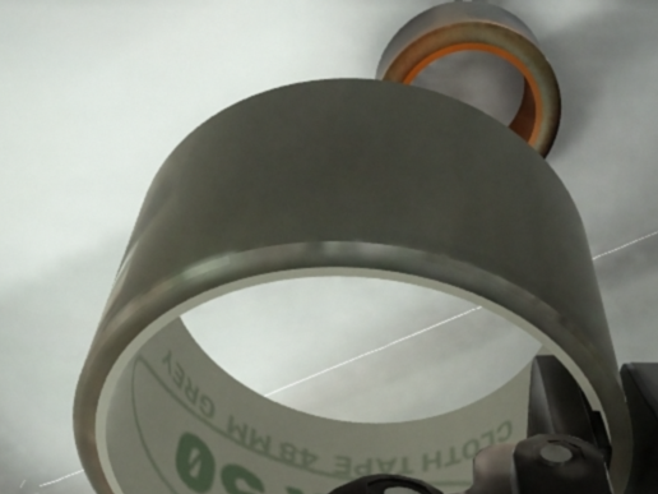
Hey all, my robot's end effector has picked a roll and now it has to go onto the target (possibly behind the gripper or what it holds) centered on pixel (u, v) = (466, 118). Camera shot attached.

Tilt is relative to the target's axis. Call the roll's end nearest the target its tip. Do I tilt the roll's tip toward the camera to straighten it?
No.
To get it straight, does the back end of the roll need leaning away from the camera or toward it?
Toward the camera
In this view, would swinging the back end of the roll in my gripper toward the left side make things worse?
Yes
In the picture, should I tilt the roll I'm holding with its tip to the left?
Yes
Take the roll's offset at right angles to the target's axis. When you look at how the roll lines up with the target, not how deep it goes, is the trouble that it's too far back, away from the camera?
Yes
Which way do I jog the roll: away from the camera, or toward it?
toward
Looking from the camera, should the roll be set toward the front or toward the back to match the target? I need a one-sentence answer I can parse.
It should be set toward the front.
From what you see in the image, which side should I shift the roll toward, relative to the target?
The right
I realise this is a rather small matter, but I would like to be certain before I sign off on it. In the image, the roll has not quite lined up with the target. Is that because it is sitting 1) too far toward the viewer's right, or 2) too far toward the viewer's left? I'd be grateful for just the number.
2
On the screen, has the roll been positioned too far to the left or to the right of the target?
It has been positioned too far to the left.
